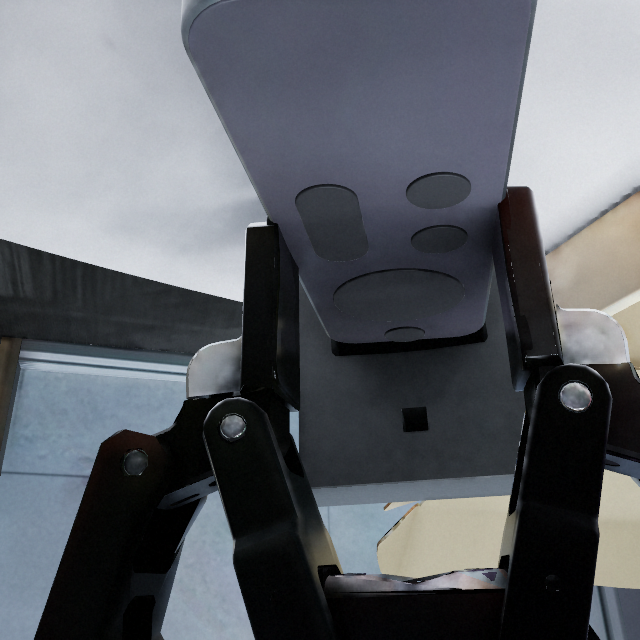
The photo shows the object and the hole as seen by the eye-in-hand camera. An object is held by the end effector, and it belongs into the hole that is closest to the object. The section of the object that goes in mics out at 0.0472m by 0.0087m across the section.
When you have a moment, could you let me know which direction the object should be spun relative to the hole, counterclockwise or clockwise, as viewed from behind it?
Counterclockwise

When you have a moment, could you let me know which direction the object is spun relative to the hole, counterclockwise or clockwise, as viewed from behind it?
Clockwise

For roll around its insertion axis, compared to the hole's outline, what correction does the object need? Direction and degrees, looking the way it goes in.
Counterclockwise 2°

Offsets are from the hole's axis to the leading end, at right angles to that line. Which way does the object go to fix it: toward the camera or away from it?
Toward the camera, 1 mm.

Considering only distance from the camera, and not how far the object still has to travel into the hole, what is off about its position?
It is too far from the camera

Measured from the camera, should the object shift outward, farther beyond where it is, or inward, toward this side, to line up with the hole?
Inward

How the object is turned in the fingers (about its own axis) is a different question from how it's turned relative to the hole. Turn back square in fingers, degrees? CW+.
-2°

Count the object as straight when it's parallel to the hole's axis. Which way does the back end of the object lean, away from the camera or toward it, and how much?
Toward the camera, 6 degrees.

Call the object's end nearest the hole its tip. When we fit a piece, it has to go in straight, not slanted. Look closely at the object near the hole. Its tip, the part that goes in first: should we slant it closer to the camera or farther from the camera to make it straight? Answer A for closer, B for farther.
A

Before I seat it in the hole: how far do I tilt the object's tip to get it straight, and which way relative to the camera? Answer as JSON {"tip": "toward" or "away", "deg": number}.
{"tip": "toward", "deg": 6}
